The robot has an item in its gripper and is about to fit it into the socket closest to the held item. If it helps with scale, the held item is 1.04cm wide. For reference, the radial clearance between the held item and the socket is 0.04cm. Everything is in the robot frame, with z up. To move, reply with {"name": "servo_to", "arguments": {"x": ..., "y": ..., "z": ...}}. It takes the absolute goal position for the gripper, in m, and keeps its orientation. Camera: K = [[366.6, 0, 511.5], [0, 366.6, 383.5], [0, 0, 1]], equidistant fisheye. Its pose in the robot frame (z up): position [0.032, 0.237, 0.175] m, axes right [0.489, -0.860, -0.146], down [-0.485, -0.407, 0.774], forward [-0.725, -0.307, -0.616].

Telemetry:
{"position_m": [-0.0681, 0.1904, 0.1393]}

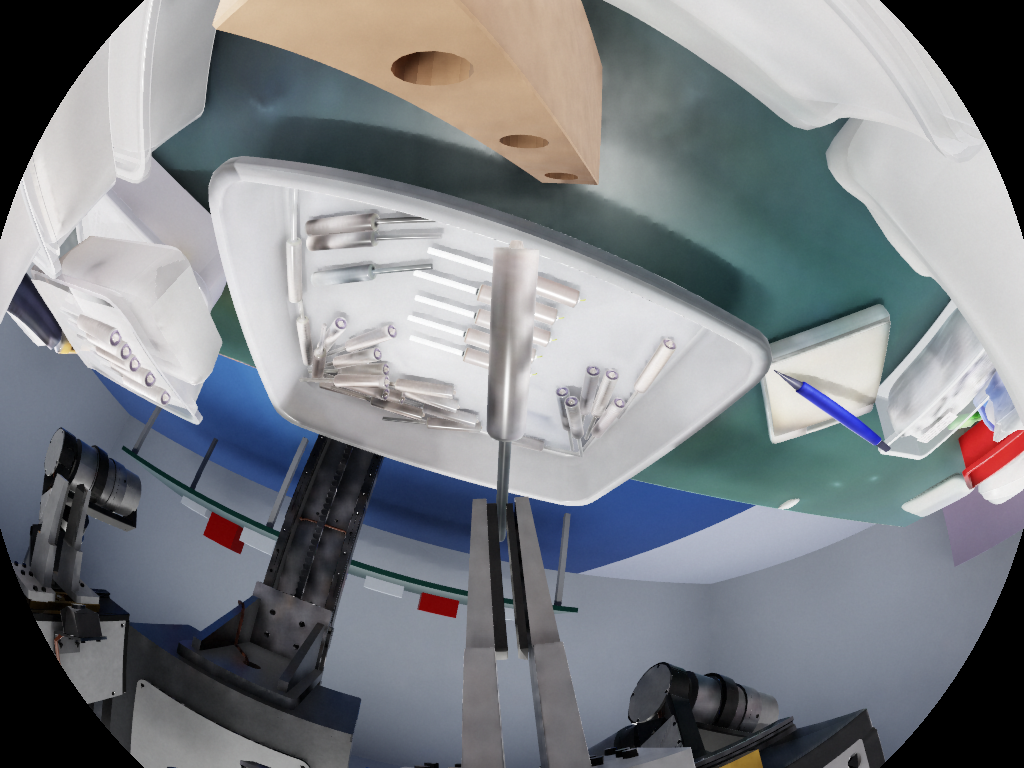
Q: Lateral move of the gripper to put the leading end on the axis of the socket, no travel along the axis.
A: {"name": "servo_to", "arguments": {"x": -0.0679, "y": 0.1900, "z": 0.1392}}
